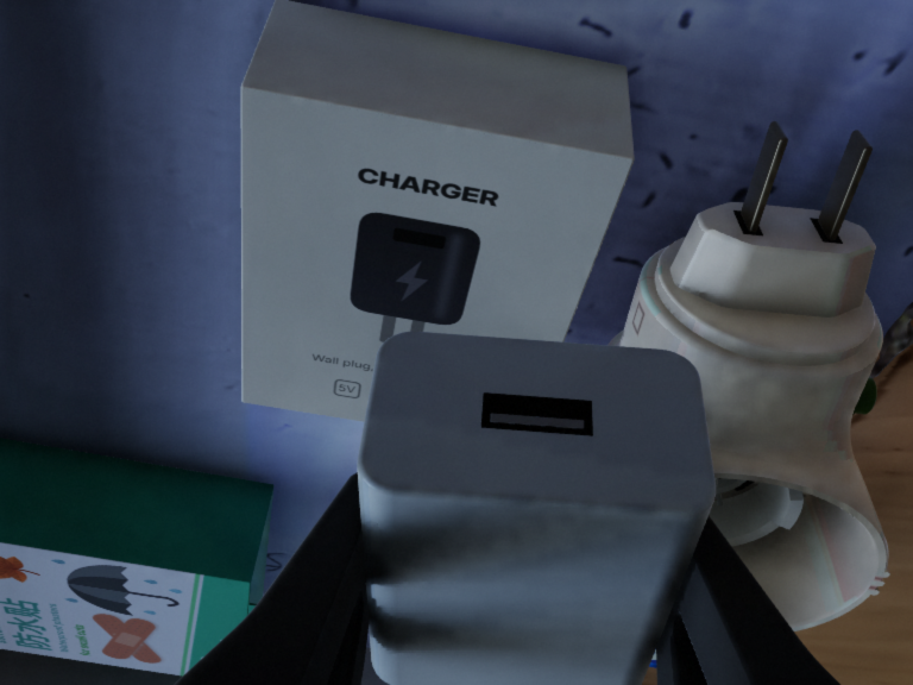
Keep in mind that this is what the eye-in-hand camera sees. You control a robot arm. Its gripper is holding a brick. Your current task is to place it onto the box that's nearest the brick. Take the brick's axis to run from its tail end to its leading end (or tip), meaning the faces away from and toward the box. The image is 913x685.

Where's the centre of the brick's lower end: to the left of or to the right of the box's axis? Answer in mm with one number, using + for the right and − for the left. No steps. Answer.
20

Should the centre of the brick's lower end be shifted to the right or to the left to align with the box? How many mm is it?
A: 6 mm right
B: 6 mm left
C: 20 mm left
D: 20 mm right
C

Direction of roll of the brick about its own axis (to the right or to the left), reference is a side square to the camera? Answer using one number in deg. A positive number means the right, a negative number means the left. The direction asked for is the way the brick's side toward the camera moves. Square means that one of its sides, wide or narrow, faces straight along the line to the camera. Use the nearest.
4

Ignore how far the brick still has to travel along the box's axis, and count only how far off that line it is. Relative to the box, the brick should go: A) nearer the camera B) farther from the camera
B

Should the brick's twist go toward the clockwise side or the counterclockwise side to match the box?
clockwise

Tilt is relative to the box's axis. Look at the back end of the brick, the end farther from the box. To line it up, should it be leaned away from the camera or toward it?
Away

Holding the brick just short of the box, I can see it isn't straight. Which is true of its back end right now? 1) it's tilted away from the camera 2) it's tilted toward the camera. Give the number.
2
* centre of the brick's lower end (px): [522, 455]
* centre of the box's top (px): [407, 300]
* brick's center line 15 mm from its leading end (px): [520, 547]
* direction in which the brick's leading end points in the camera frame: [0.07, -0.71, 0.70]
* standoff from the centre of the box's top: 32 mm
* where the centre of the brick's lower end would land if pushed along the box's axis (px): [528, 293]
